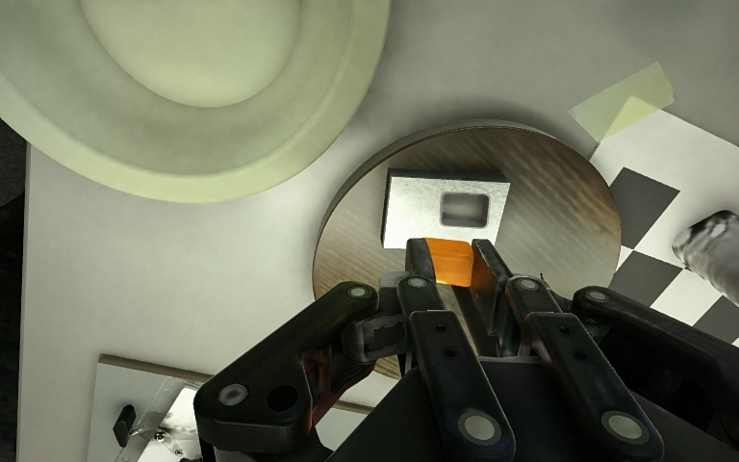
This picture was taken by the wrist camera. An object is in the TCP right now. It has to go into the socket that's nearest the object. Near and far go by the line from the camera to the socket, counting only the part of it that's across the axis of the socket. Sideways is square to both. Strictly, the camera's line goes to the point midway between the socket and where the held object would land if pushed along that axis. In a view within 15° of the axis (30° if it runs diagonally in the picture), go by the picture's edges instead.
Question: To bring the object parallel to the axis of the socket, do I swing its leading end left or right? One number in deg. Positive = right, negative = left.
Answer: -9
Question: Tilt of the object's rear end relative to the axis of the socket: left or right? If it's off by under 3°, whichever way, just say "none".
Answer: Left
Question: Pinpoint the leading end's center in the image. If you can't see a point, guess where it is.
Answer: (444, 253)
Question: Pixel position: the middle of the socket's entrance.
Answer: (464, 210)
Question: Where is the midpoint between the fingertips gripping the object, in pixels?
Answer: (443, 260)
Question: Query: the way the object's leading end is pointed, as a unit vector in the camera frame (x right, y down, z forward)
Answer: [0.09, -0.52, 0.85]
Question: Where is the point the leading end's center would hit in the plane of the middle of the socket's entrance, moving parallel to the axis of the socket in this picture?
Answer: (431, 222)
